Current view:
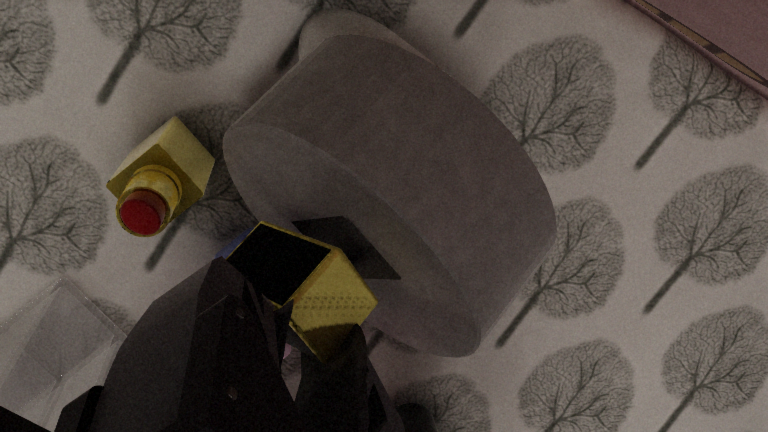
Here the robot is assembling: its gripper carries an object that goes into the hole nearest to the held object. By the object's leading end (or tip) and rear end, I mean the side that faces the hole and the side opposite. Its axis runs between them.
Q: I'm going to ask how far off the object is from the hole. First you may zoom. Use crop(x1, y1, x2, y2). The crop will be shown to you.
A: crop(220, 160, 450, 390)
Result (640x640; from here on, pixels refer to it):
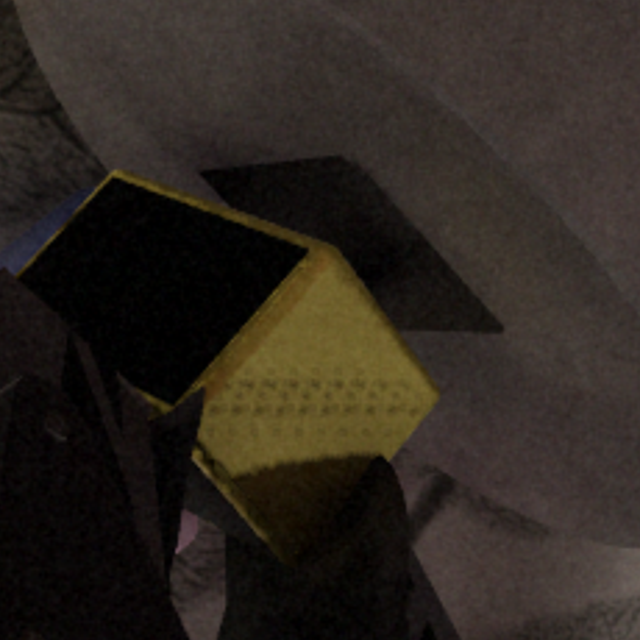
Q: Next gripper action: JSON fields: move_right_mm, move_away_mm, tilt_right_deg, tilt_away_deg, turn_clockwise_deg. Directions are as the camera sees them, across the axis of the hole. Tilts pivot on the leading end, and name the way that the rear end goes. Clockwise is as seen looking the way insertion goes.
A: {"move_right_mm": 2.8, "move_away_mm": 2.6, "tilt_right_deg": -1, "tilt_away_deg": -1, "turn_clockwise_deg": -19}
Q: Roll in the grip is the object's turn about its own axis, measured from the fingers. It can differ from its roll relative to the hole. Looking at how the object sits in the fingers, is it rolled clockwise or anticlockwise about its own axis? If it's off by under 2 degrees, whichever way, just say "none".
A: Clockwise
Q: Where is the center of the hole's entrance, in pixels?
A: [344, 248]
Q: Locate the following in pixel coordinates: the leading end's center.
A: [281, 274]
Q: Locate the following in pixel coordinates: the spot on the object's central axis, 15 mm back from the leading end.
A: [175, 394]
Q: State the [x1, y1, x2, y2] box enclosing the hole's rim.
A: [196, 153, 510, 333]
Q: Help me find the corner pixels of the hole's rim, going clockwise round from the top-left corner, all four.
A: [196, 171], [349, 153], [510, 333], [340, 327]
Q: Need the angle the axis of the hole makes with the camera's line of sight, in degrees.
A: 71.5 degrees
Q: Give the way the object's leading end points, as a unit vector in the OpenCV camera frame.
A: [0.61, -0.71, 0.35]
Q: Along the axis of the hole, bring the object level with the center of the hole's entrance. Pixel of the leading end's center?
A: [328, 221]
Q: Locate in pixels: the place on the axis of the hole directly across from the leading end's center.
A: [297, 300]
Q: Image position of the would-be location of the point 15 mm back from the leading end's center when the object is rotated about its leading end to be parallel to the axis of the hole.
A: [174, 392]
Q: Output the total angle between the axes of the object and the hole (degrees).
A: 1.6 degrees
